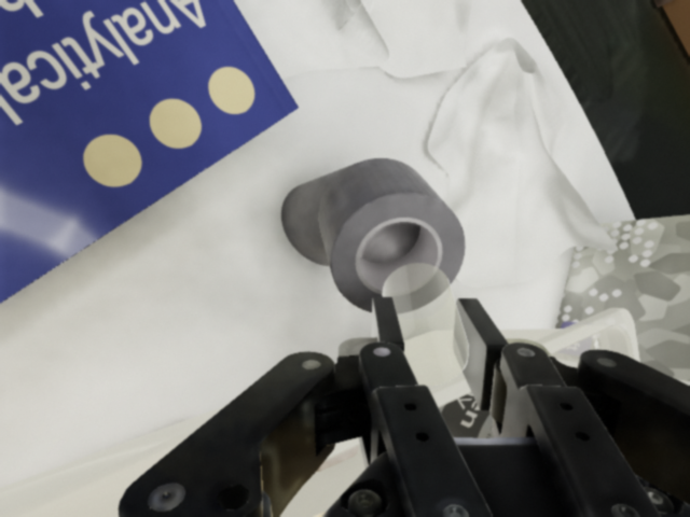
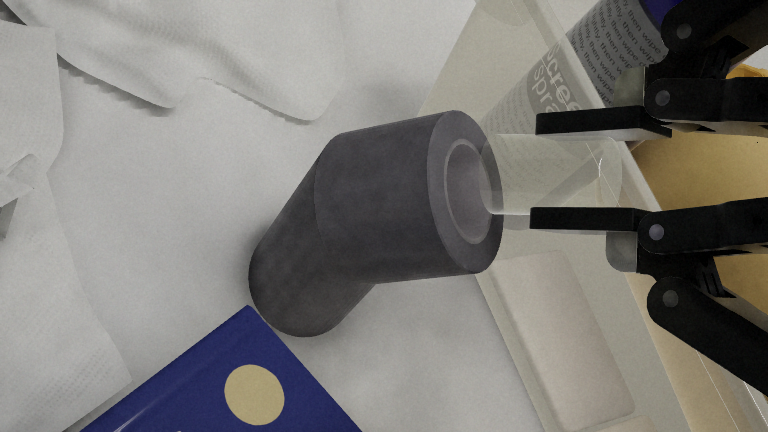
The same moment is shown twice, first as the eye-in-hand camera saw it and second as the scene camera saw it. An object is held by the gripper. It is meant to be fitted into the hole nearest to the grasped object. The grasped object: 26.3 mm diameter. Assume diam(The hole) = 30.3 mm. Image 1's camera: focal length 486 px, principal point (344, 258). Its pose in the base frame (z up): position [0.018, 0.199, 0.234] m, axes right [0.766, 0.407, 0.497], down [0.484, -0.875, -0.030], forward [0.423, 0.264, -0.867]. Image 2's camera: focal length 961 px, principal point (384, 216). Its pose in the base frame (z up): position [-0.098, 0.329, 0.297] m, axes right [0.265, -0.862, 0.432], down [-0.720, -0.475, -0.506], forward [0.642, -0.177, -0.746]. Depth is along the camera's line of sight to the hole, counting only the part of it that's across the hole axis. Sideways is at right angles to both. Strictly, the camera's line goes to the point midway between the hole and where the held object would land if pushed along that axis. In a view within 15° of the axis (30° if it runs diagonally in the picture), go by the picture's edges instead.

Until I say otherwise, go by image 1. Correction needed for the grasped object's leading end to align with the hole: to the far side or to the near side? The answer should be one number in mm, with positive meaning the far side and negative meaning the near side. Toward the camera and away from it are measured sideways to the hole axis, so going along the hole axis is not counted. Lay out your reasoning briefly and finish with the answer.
Image 1: leading end at (416, 292), hole at (399, 258)
Image 2: leading end at (495, 174), hole at (469, 191)
Let g be the gap along the axis, d the offset away from image 1's camera, and s the offset to the right in image 1
s ≈ -0.3 mm
In image 1 it looks 14.6 mm out along the axis: 0.54 g + 0.84 d = 14.6
In image 2 it looks 9.4 mm out along the axis: 0.9 g + 0.41 d - 0.13 s = 9.4
Solving: g = 3.5 mm, d = 15.1 mm
So: -15.1
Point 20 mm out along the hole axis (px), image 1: (414, 286)
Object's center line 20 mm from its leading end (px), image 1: (423, 324)
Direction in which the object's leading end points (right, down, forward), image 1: [0.00, -0.50, 0.86]
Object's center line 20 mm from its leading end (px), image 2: (553, 174)
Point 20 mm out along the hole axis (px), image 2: (527, 182)
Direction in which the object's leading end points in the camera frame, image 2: [-0.86, -0.03, 0.51]
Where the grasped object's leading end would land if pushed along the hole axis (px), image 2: (486, 175)
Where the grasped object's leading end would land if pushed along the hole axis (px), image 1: (413, 287)
